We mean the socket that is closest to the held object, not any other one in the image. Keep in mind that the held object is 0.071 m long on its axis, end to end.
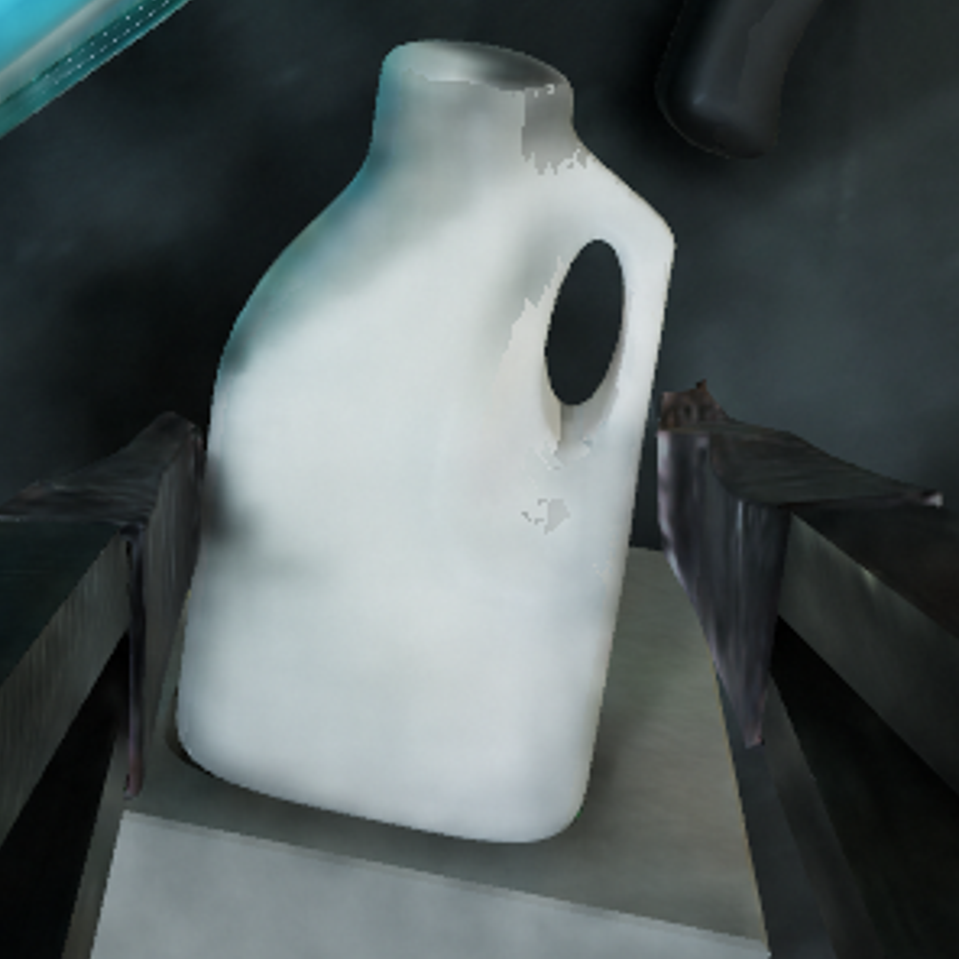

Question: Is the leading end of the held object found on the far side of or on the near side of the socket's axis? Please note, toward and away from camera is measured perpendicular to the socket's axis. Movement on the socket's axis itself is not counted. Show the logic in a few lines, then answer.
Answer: Leading end at [382, 728], socket at [379, 719]
Gap along the axis ≈ 1.2 mm
Pushed straight in, it lands at [381, 739]
Its miss has a component of 20.3 px to the near side
Scale that way ≈ 5.57 px/mm
Offset = 20.3 / 5.57 = 3.6 mm
Answer: Near side
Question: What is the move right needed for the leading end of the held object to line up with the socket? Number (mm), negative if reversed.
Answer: -0.5
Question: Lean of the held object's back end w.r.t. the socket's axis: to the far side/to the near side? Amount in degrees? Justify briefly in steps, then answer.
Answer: If it were straight, the held object would be seen about 59° from end-on
It's seen about 54° from end-on
Its back end leans 59 - 54 = 5° to the near side, so its leading end points to the far side
Answer: Near side, 5°
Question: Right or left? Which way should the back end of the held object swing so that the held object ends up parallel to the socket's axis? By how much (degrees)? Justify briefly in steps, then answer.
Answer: Leading end at [382, 728]
50 mm back along its center line: [449, 272]
If it were straight, that would be at [443, 257]
The difference has a component of 7.3 px right
At about 10.17 px/mm, that's 7.3 / 10.17 = 0.7 mm
Its back end leans asin(0.7 / 50) = 1° that way, so its leading end points left
Answer: Left, 1°
